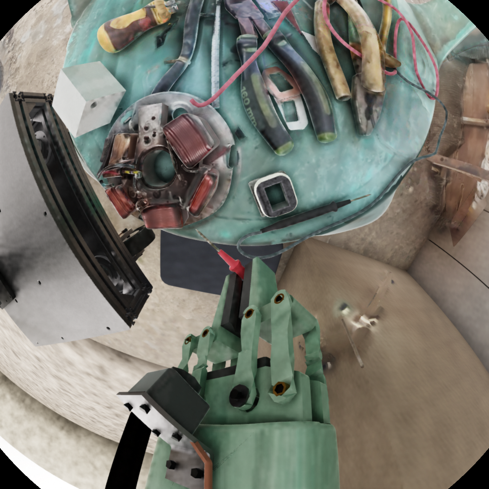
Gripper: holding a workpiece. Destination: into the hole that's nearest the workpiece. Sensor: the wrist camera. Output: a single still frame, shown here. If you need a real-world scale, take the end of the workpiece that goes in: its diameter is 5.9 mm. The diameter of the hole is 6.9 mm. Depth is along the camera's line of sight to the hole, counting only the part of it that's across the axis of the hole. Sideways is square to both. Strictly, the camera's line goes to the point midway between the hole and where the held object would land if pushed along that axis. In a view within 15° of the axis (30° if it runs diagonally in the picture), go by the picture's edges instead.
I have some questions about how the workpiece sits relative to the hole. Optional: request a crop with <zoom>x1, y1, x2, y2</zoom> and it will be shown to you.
<zoom>50, 20, 320, 290</zoom>
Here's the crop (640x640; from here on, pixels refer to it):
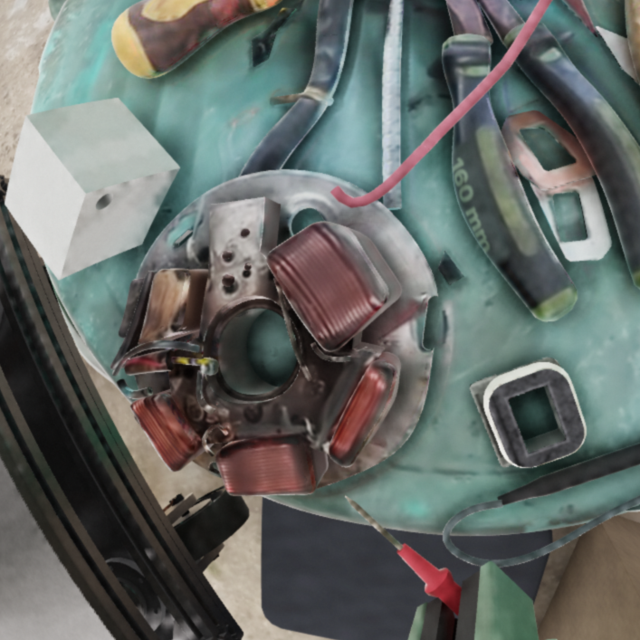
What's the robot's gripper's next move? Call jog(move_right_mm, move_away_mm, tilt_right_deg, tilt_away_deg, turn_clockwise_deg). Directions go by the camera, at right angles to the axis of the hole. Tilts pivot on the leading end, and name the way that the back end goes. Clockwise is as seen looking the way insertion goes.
jog(2.5, 6.9, -5, 0, 0)
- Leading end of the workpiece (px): (343, 494)
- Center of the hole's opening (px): (104, 201)
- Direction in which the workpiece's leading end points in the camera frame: [-0.67, -0.66, -0.35]
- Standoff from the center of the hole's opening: 127 mm
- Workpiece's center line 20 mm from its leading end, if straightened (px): (388, 543)
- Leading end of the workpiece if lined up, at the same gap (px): (347, 486)
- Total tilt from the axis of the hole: 5 degrees
